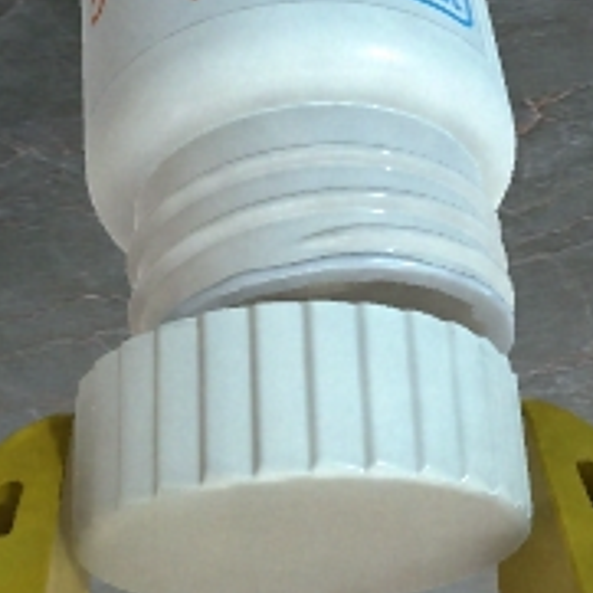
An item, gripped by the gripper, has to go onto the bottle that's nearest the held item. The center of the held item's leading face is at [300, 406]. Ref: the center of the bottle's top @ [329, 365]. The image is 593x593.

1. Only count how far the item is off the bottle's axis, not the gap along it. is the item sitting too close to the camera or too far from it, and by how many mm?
too far from the camera, 3 mm
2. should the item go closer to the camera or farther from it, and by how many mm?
closer to the camera, 3 mm
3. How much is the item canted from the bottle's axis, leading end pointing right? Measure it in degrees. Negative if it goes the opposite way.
+4
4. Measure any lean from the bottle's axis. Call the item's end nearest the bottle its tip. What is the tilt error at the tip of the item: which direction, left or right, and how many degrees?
Right, 4°
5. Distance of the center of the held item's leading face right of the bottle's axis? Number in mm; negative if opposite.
-3
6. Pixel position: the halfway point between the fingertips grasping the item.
[299, 423]
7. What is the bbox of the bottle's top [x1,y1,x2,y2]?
[137, 266, 516, 440]
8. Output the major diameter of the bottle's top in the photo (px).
380 px
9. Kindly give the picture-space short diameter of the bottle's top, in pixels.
170 px
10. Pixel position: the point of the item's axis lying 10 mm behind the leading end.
[305, 504]
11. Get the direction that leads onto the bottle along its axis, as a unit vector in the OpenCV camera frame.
[-0.14, -0.90, 0.41]
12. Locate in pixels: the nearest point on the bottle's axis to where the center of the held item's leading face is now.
[332, 389]
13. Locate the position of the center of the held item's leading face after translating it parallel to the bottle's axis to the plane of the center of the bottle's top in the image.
[298, 382]
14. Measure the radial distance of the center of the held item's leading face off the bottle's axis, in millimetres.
4 mm
